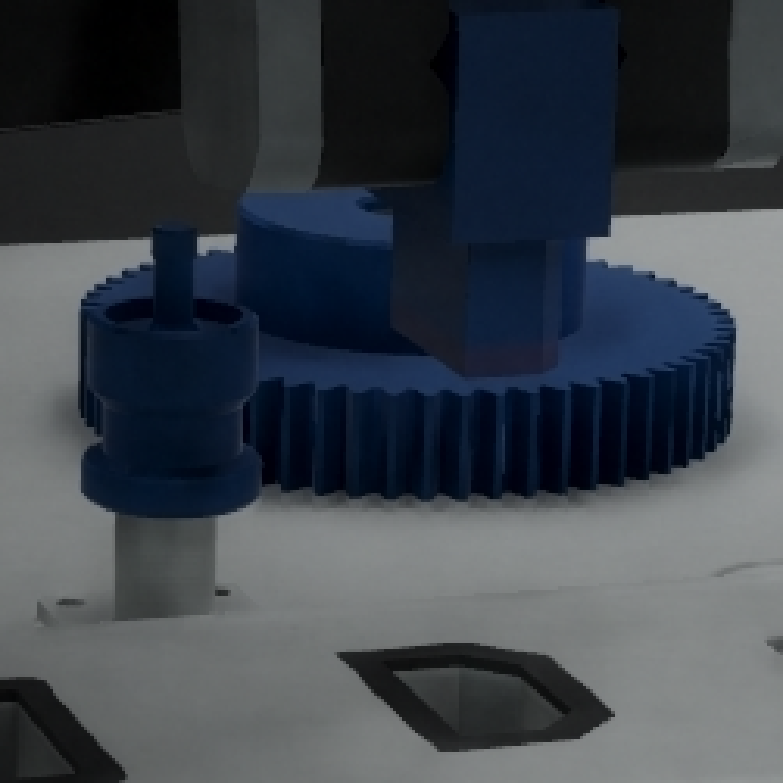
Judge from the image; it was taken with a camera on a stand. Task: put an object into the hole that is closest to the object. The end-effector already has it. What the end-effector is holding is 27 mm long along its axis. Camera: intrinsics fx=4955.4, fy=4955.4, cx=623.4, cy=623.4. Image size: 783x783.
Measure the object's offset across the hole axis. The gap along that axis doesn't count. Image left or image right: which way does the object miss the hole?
Image left

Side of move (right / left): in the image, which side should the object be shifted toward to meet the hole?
Right

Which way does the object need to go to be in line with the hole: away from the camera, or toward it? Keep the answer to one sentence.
It needs to go toward the camera.
